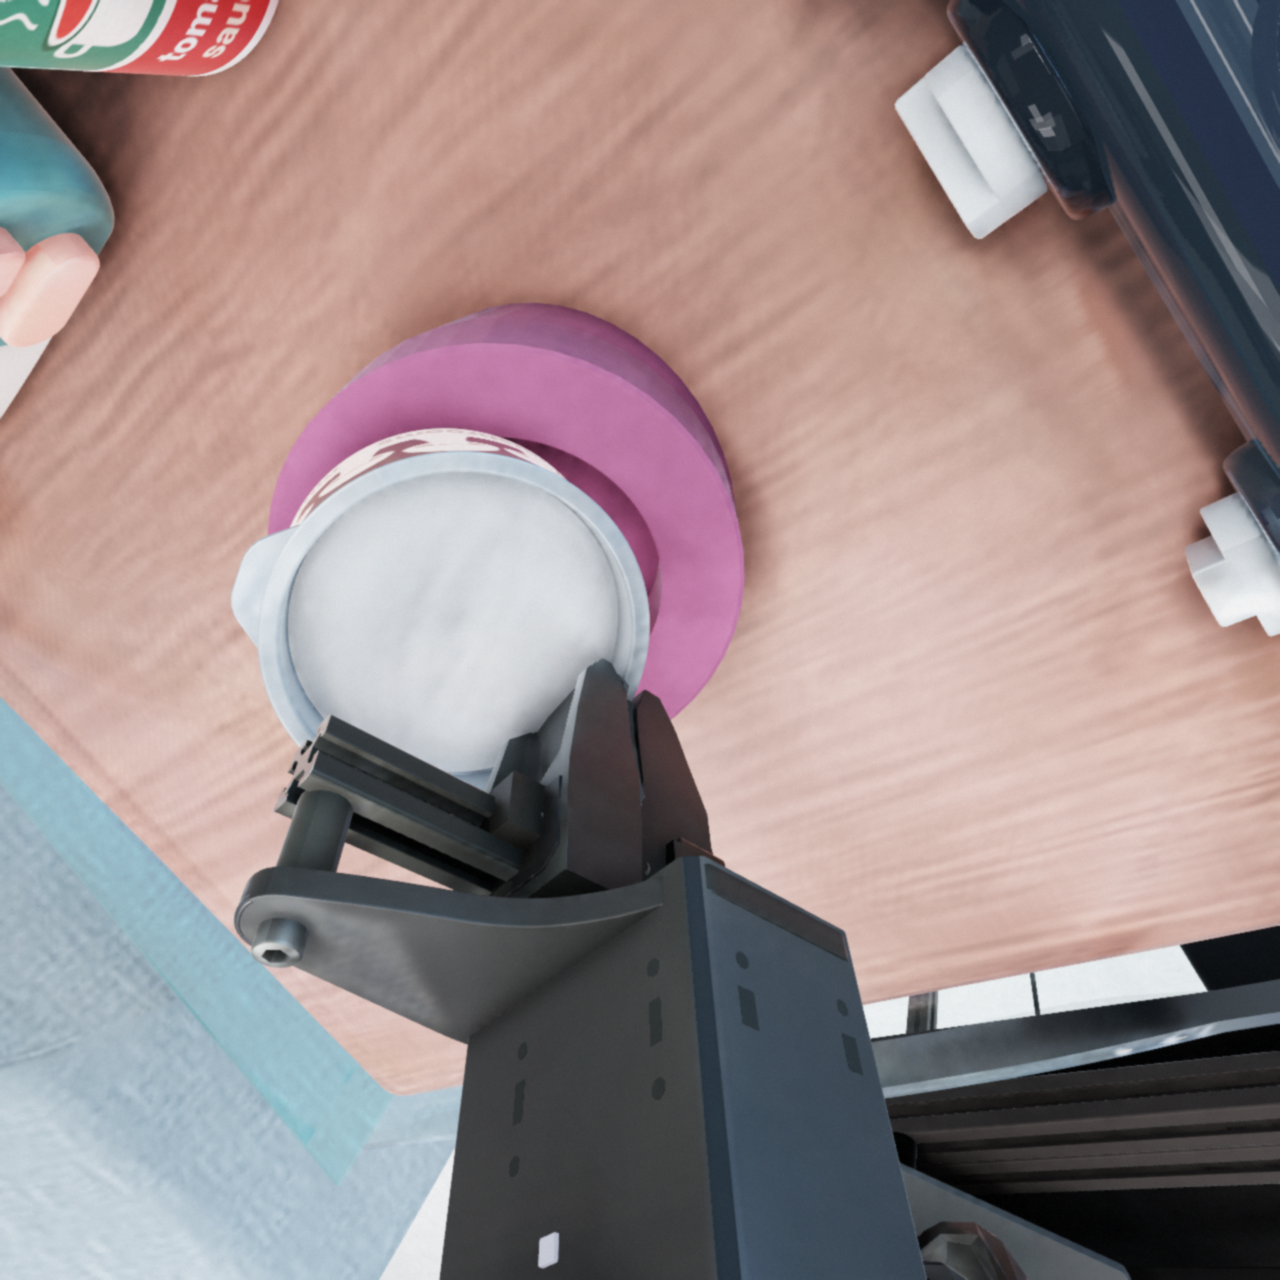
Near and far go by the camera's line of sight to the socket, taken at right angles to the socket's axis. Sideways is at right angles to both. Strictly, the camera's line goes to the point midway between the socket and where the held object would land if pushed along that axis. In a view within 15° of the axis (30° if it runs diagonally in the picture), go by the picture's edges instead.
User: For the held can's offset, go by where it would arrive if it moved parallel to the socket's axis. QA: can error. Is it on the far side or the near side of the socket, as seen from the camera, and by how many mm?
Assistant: Near side, 1.6 mm
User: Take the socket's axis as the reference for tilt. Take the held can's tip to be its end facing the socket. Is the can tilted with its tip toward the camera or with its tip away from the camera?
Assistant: It's tilted 14.9° with its tip away from the camera.
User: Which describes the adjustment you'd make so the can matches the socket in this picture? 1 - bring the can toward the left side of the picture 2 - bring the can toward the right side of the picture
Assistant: 2
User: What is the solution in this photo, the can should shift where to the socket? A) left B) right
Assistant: B
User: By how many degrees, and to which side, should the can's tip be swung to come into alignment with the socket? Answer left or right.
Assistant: 10.6 degrees, right
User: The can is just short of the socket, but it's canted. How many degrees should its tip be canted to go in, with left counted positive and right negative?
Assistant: -10.6°
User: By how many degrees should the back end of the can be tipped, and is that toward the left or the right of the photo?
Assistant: 10.6°, toward the left.
